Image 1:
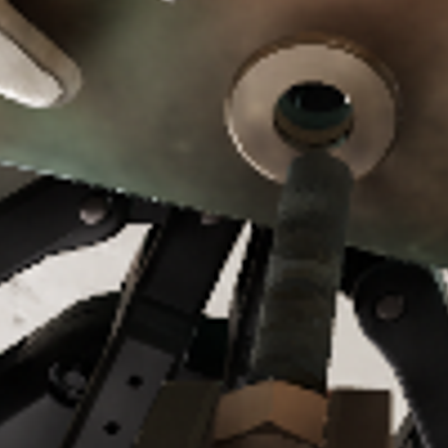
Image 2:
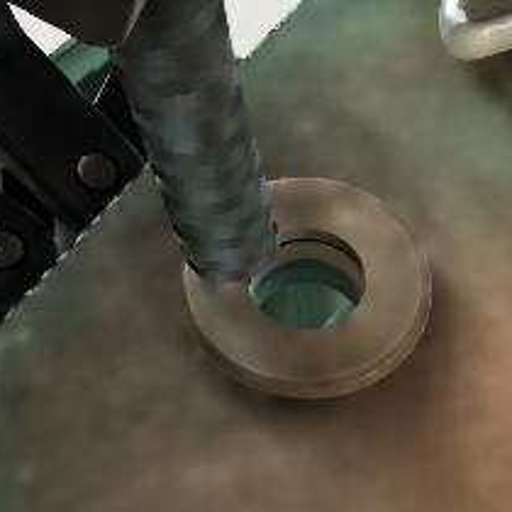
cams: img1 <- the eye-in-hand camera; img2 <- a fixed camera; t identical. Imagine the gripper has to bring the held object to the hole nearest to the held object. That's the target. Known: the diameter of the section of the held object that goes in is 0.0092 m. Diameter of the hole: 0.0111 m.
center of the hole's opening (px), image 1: (313, 117)
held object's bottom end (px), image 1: (320, 173)
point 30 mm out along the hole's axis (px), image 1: (294, 255)
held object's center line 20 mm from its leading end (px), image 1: (302, 287)
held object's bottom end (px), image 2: (232, 248)
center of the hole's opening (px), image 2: (307, 279)
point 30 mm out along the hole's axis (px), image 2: (305, 73)
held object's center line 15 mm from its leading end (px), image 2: (198, 136)
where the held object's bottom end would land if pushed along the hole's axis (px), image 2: (234, 264)
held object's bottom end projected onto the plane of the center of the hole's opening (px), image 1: (321, 161)

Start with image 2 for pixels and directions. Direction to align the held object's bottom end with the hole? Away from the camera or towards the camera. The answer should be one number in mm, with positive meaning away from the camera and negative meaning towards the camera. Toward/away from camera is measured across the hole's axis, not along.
-1.7

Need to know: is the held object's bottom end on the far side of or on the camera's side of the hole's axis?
far side

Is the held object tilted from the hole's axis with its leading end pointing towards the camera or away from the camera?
towards

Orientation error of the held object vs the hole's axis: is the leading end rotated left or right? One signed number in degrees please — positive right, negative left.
8

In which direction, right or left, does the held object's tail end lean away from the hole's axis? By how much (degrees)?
8° left

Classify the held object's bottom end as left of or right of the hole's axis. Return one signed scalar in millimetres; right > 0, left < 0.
-6.7

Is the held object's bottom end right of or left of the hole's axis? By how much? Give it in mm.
6.7 mm left
